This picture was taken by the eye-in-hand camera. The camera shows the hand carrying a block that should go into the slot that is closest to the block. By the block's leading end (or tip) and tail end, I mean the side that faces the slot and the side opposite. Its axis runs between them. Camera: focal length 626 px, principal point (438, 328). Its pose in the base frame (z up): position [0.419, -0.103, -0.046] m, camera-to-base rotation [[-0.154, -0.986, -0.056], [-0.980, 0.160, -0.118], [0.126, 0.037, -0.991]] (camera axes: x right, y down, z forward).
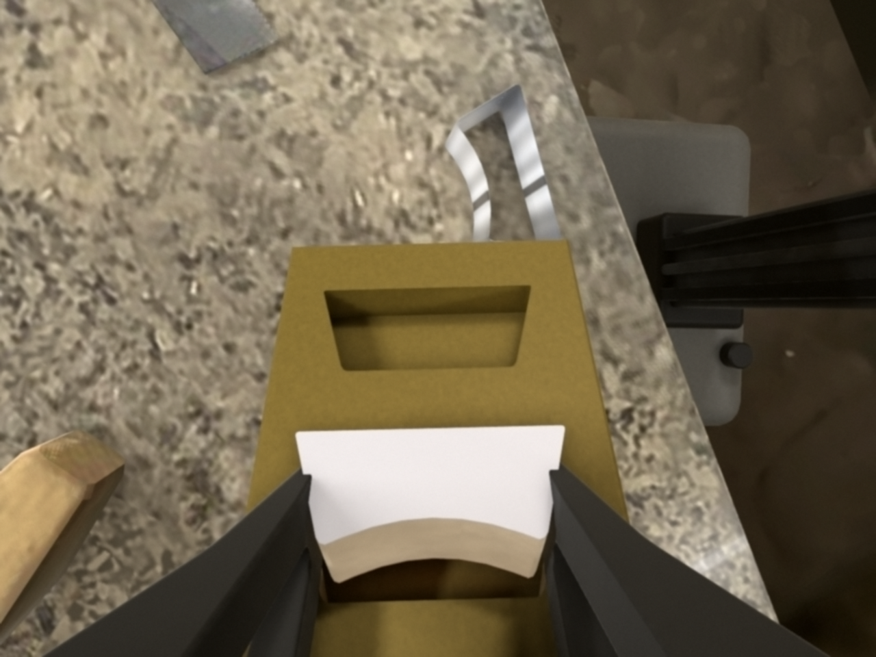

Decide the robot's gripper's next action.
It's lined up and straight, so push it straight in.
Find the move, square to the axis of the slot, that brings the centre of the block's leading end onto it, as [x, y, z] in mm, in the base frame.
[-0.6, 0.5, 0.5]
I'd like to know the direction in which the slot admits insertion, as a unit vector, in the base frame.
[-0.66, -0.01, -0.75]
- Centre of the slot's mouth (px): (431, 531)
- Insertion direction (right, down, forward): [0.01, 0.62, 0.78]
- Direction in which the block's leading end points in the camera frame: [0.01, 0.65, 0.76]
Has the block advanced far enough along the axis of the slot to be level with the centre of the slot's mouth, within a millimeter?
Yes
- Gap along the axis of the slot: 0.09 cm
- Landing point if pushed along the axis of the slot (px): (433, 526)
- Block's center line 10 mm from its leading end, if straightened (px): (431, 504)
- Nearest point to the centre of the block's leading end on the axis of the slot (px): (431, 529)
